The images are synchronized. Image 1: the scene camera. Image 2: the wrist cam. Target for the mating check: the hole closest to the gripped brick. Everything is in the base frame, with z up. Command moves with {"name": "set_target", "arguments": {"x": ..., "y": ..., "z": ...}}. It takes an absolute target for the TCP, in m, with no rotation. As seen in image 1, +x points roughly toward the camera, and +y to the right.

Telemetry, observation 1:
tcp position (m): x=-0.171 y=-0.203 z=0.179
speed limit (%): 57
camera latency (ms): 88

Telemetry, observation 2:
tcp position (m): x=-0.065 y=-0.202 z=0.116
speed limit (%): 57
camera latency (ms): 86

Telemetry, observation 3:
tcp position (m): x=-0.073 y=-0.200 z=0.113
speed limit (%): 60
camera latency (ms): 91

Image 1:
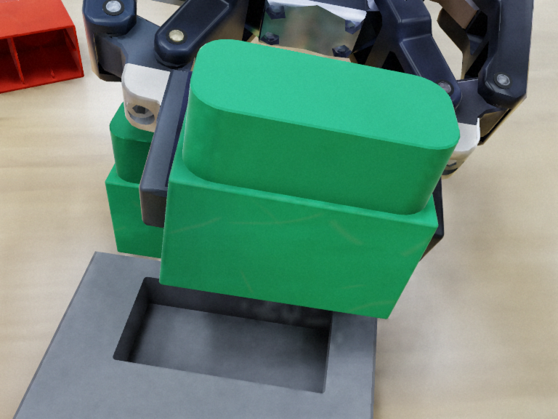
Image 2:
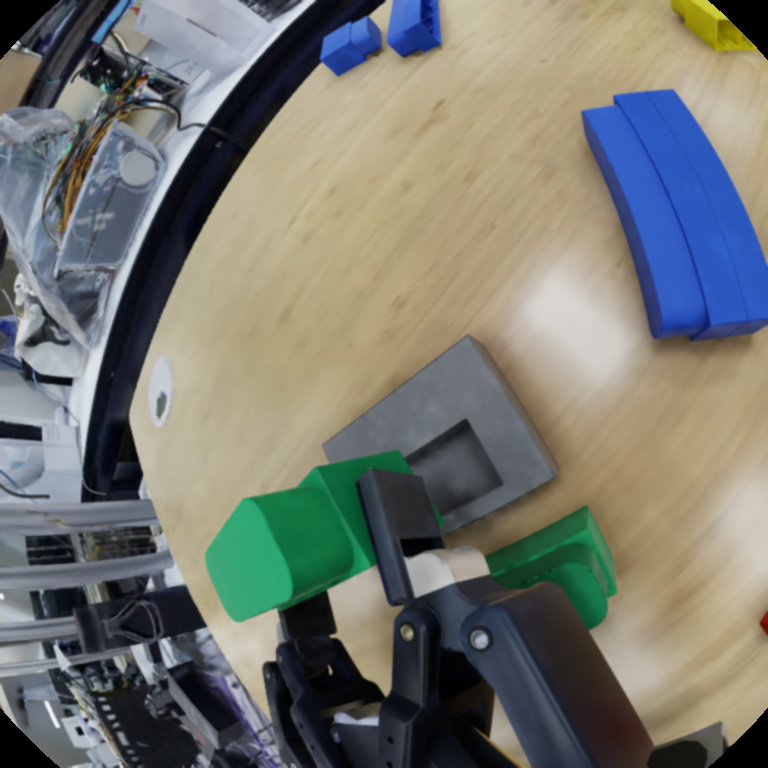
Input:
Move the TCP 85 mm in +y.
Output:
{"name": "set_target", "arguments": {"x": -0.073, "y": -0.115, "z": 0.113}}

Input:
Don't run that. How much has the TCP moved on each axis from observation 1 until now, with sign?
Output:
x=0.098 y=0.003 z=-0.066

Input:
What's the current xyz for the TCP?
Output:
x=-0.073 y=-0.200 z=0.113

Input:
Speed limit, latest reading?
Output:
60%
